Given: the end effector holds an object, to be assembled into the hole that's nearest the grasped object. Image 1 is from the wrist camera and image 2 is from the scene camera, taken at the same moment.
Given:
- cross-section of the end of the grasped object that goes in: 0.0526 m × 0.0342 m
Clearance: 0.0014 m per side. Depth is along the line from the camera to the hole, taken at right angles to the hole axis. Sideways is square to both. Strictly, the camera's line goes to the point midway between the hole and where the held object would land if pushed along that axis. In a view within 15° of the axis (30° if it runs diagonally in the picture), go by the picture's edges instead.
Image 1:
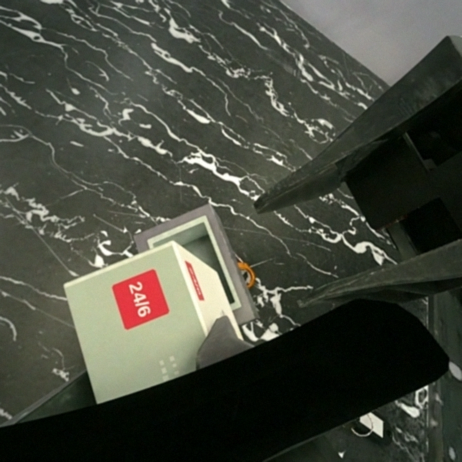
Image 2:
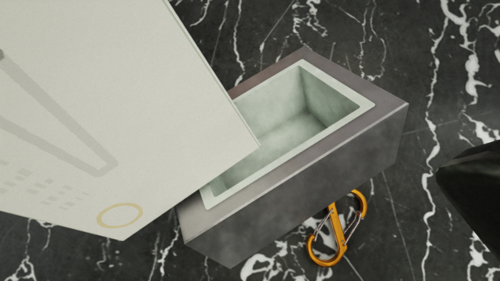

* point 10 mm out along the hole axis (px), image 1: [187, 269]
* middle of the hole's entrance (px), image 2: [263, 120]

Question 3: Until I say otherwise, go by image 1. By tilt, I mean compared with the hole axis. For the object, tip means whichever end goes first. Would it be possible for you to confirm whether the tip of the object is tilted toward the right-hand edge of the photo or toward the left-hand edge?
It is tilted toward the left-hand edge.

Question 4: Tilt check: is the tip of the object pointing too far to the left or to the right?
left
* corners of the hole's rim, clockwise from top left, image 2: [187, 130], [298, 65], [361, 106], [214, 197]
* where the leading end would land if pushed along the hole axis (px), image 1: [207, 323]
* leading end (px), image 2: [180, 157]

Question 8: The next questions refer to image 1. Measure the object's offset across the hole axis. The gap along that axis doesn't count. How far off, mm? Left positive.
-10 mm

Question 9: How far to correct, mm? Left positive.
10 mm
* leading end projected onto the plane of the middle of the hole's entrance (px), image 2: [185, 163]
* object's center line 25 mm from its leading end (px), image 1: [199, 326]
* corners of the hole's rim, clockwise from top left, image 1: [152, 243], [204, 221], [235, 302], [179, 325]
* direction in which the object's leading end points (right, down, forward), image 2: [0.37, 0.53, 0.76]
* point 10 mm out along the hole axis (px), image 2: [255, 100]
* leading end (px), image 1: [205, 323]
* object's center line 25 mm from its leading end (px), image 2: [124, 114]

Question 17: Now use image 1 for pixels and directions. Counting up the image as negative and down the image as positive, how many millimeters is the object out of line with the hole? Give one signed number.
+31 mm

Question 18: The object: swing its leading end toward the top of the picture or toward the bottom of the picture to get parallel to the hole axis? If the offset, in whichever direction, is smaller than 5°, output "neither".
neither

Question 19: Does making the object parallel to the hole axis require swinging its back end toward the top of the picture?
yes
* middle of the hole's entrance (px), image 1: [192, 271]

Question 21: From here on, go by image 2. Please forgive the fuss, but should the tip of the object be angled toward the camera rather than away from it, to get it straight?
Yes

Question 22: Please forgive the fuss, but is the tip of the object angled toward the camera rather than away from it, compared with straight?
No
